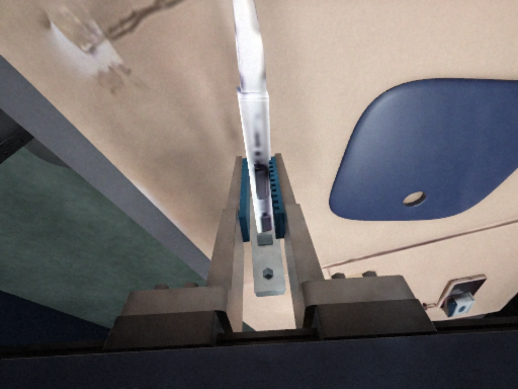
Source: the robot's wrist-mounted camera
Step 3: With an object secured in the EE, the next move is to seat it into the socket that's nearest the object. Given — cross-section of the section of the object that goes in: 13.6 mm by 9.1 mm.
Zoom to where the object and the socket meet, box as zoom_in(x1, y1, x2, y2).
zoom_in(200, 150, 310, 260)
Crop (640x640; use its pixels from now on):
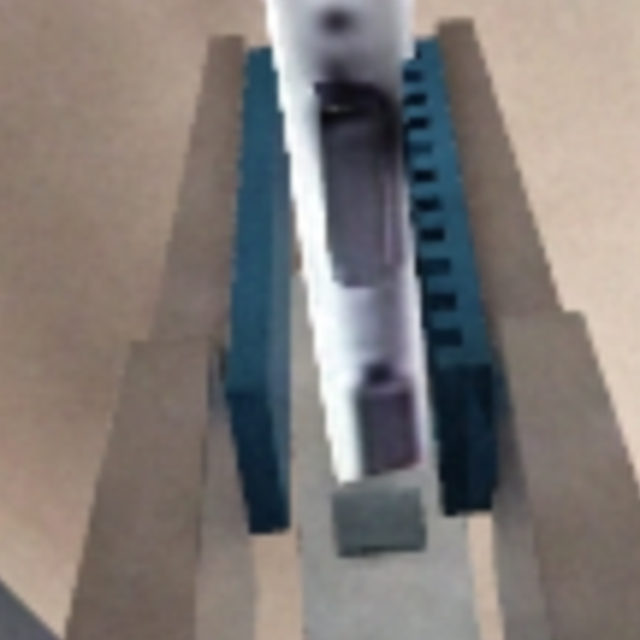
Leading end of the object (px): [377, 452]
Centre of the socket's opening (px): [378, 522]
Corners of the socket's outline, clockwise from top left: [330, 495], [421, 487], [428, 550], [335, 558]
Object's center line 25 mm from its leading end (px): [371, 364]
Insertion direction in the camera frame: [0.05, 0.49, 0.87]
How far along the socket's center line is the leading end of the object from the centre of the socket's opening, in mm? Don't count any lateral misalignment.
Can't tell exactly at this size: probably 14 to 38 mm. A closer look would help.
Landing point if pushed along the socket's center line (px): [382, 518]
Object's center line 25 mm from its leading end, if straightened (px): [372, 385]
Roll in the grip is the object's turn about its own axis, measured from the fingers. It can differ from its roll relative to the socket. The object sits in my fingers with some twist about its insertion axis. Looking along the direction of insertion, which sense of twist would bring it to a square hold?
Clockwise
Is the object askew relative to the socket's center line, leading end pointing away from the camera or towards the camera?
Towards
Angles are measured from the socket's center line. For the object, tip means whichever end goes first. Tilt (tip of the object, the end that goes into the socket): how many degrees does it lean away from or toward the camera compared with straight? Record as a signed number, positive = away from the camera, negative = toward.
-7°
